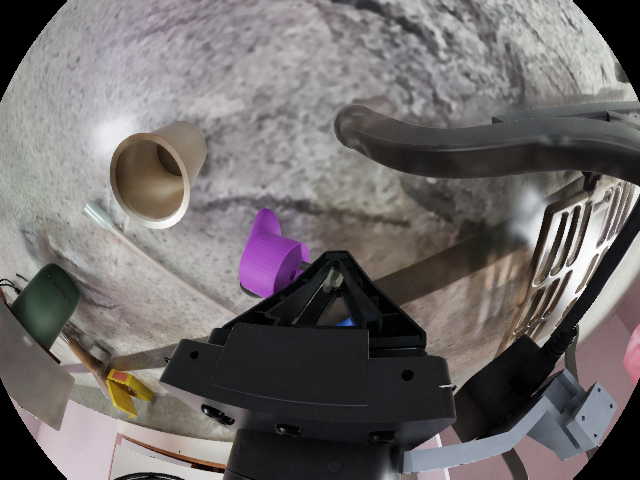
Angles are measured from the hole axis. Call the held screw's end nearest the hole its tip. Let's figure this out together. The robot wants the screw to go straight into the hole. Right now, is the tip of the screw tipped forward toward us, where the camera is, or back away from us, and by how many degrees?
Back away from us, 5.0 degrees.
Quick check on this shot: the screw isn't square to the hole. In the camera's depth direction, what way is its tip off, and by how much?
Away from the camera, 5.0°
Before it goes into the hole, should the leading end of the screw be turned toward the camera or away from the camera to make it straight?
toward
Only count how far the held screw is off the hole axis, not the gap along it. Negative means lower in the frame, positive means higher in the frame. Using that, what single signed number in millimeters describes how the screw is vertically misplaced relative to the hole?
+7.8 mm
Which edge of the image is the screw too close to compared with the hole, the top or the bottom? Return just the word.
top
